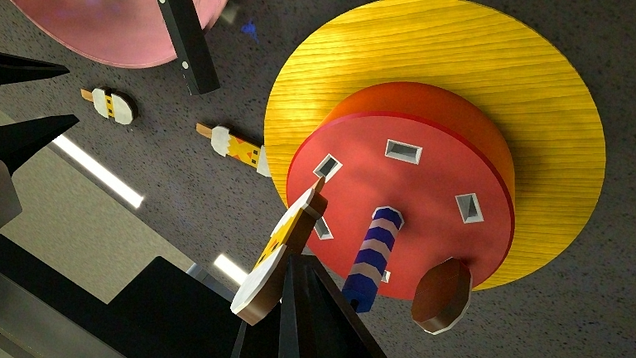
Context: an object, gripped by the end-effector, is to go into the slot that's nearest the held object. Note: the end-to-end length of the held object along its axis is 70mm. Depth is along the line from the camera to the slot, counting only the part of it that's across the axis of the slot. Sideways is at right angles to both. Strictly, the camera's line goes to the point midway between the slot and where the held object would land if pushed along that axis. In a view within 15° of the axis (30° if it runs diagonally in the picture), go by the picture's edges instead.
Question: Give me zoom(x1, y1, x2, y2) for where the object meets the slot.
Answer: zoom(270, 150, 390, 270)
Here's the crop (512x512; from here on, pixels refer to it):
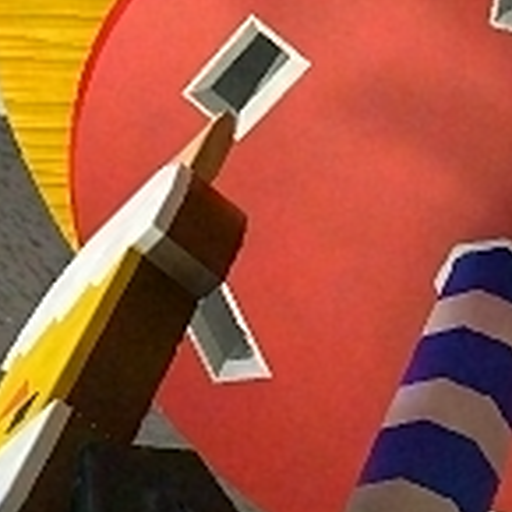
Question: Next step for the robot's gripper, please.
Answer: Tilt the object's back end 5 degrees left, pivoting on its leading end. Turn it 2 degrees counterclockwise, as seen from its back end. Then push it straight in.
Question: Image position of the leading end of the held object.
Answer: (210, 132)
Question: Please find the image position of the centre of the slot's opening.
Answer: (245, 79)
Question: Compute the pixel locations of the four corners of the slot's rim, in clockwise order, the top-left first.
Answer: (254, 27), (297, 63), (236, 128), (194, 93)
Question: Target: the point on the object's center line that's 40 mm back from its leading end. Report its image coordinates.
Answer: (65, 405)
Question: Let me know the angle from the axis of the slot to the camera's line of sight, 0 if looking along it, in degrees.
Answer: 38 degrees
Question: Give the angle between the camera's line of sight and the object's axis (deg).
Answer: 40 degrees
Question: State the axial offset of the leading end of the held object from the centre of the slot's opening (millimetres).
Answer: 11 mm
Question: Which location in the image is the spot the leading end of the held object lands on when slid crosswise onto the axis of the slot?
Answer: (207, 132)
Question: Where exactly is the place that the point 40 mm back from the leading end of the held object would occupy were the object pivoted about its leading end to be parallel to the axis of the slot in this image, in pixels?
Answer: (32, 384)
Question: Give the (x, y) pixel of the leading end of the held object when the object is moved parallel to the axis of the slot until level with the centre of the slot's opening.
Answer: (248, 79)
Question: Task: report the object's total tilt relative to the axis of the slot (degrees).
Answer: 5 degrees
